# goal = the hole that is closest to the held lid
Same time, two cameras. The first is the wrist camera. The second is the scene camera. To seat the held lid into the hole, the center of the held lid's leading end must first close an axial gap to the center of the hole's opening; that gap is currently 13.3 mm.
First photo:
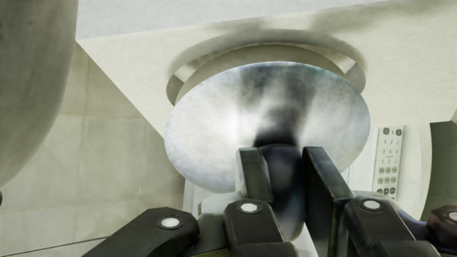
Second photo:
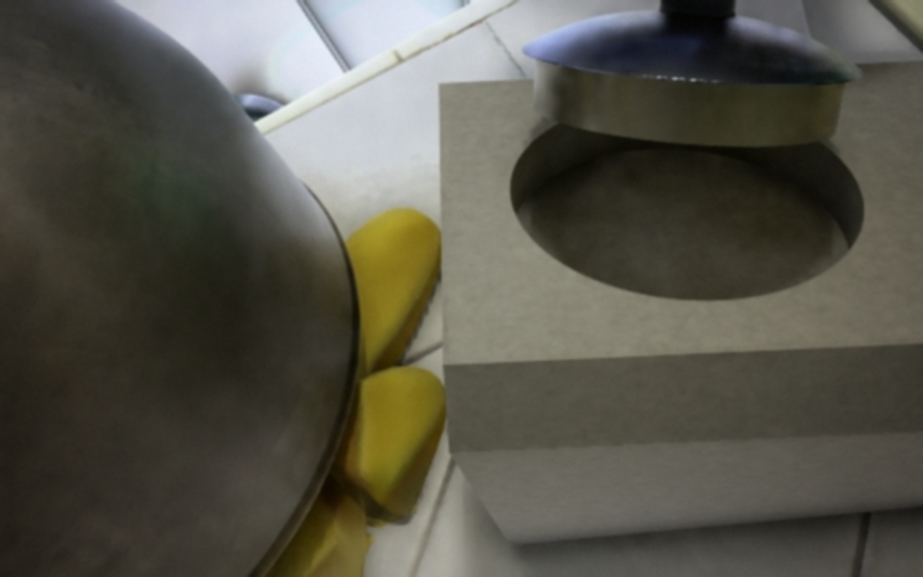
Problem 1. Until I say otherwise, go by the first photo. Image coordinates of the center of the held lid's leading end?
(263, 114)
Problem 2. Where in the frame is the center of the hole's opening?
(265, 92)
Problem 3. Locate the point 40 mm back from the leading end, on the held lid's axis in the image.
(275, 202)
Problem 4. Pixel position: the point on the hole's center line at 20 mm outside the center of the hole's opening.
(267, 139)
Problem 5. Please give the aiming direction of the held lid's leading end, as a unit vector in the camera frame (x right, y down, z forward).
[-0.05, -0.74, 0.67]
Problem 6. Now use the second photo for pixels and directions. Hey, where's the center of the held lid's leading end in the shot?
(680, 115)
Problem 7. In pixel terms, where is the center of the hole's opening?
(682, 187)
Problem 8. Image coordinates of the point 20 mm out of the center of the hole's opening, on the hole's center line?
(691, 110)
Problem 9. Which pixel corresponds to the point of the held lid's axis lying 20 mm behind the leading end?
(691, 25)
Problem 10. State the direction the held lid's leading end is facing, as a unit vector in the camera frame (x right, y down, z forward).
[-0.05, 0.94, 0.34]
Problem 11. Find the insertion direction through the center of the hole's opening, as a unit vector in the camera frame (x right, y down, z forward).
[0.04, 0.76, 0.65]
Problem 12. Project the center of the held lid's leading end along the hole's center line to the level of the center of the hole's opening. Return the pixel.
(675, 164)
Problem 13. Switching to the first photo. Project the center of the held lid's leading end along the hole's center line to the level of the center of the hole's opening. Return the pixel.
(262, 82)
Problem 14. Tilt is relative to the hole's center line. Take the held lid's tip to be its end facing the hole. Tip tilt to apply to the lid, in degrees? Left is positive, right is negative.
-3°
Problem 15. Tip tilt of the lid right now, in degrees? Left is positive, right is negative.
+3°
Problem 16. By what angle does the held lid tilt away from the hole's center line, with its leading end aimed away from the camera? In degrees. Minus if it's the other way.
+21
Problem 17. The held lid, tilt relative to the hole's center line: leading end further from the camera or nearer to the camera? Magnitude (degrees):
further, 21°
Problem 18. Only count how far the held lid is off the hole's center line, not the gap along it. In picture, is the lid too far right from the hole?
No
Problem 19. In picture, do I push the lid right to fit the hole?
Yes
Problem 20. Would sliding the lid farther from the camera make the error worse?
No
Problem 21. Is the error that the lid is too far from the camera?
No
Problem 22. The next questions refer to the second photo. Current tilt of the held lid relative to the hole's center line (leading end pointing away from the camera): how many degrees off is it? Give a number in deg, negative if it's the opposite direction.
-21
